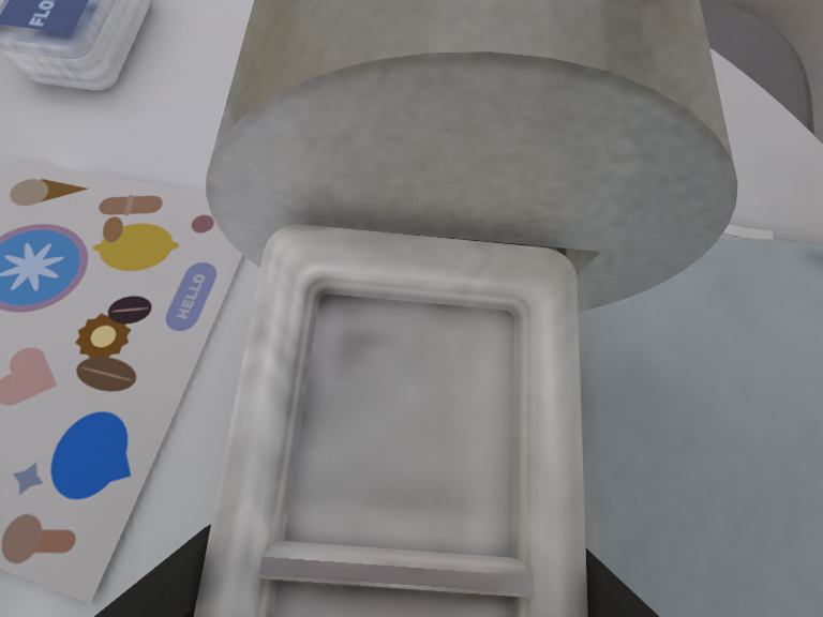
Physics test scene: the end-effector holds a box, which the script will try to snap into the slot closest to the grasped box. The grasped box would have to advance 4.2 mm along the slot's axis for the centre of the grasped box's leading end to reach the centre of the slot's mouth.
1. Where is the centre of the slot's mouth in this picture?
(452, 258)

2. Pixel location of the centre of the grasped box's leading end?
(421, 252)

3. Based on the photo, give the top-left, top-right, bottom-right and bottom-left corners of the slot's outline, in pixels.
(313, 225), (602, 251), (564, 285), (327, 264)

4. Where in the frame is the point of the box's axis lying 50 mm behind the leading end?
(406, 444)

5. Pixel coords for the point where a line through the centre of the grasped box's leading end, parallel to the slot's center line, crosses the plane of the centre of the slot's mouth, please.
(422, 238)

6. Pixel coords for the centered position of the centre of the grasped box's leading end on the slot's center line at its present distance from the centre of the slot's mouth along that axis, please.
(451, 271)

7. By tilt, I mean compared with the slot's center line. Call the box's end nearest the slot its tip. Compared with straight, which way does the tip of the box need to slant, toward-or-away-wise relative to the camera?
Away from the camera

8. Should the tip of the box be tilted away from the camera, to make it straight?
Yes

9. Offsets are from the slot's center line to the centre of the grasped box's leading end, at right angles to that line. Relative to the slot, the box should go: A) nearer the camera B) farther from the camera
B

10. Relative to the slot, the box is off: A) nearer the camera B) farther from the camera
A

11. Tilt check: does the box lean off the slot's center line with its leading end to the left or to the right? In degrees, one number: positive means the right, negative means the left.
0

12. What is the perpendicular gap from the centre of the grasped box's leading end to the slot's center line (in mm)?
14.9 mm
